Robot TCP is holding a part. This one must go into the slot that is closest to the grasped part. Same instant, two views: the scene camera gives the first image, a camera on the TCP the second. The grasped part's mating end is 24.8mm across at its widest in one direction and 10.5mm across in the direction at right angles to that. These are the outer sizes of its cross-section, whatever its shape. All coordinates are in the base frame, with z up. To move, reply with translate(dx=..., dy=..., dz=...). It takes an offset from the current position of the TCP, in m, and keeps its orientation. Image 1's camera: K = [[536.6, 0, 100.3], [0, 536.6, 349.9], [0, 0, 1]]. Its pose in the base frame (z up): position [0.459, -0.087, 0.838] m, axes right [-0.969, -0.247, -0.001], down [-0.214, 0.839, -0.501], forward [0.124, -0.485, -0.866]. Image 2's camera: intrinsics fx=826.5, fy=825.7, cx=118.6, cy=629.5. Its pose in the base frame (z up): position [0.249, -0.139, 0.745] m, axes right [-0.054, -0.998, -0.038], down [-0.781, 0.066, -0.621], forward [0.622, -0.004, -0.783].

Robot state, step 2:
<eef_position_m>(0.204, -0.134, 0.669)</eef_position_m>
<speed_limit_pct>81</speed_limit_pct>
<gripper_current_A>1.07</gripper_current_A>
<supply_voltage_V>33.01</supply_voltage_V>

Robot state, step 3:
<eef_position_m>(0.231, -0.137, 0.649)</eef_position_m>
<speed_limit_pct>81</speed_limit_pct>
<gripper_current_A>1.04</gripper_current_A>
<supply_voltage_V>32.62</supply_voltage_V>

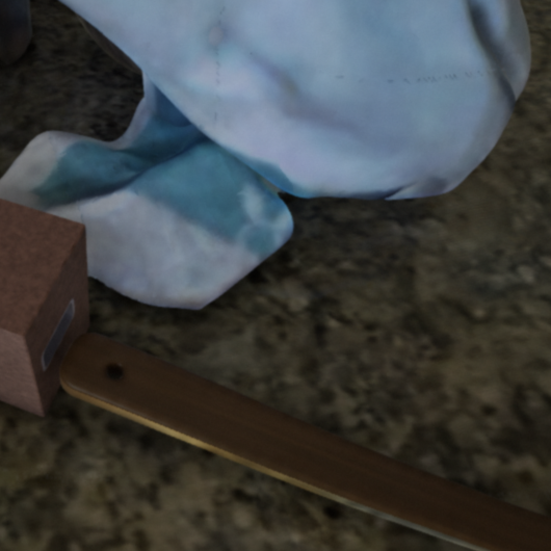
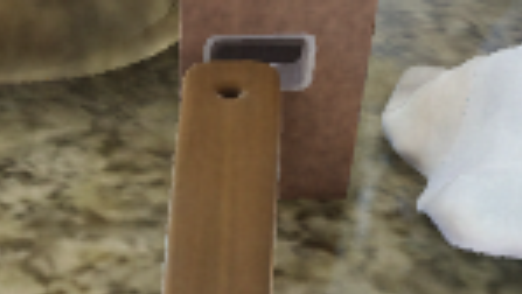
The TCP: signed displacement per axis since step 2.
(0.027, -0.003, -0.020)

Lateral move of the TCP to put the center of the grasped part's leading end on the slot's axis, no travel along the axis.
translate(dx=-0.001, dy=-0.007, dz=0.001)
